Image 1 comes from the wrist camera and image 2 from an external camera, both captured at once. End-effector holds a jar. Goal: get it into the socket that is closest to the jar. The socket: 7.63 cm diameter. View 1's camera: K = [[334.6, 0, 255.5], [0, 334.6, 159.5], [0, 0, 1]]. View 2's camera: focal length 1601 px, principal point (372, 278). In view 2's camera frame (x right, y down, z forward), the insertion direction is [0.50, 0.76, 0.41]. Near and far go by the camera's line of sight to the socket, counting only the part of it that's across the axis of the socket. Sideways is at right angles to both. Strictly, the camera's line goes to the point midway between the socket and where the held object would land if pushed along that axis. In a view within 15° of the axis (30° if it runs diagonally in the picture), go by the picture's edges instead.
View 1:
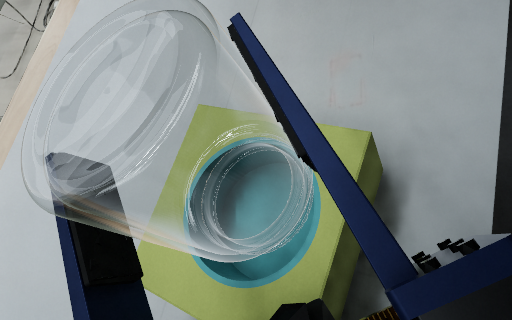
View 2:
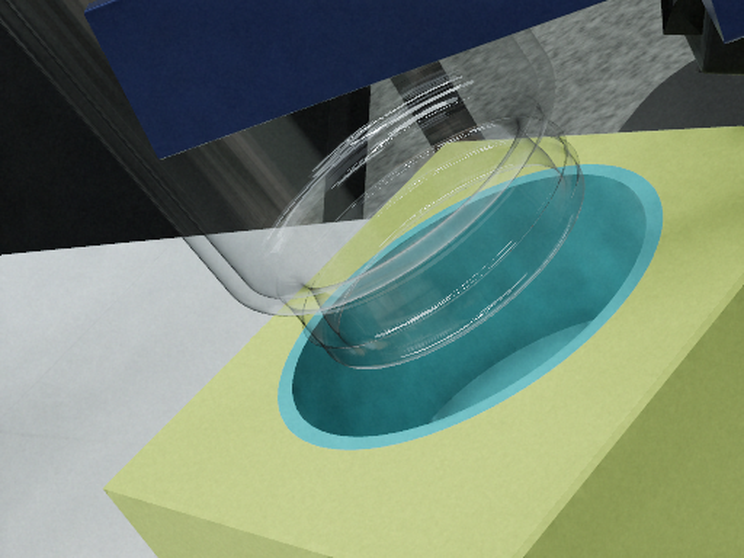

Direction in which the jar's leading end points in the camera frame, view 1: [0.45, 0.40, 0.80]

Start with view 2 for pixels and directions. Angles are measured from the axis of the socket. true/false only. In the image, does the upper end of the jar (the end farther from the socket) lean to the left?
true
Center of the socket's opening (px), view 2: (462, 297)
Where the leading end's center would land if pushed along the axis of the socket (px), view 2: (461, 272)
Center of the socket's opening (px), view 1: (246, 207)
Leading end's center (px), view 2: (454, 261)
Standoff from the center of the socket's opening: 2.8 mm

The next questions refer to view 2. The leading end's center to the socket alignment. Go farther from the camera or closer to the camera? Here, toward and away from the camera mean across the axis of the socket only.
Closer
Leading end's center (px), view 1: (259, 196)
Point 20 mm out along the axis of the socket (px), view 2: (411, 215)
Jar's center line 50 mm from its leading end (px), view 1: (206, 159)

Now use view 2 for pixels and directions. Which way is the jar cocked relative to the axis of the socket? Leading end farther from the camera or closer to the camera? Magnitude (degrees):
Closer, 1.1 deg
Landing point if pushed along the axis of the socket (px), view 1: (261, 198)

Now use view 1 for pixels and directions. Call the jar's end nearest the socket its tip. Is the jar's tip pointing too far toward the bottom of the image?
Yes

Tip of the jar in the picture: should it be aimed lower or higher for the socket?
higher
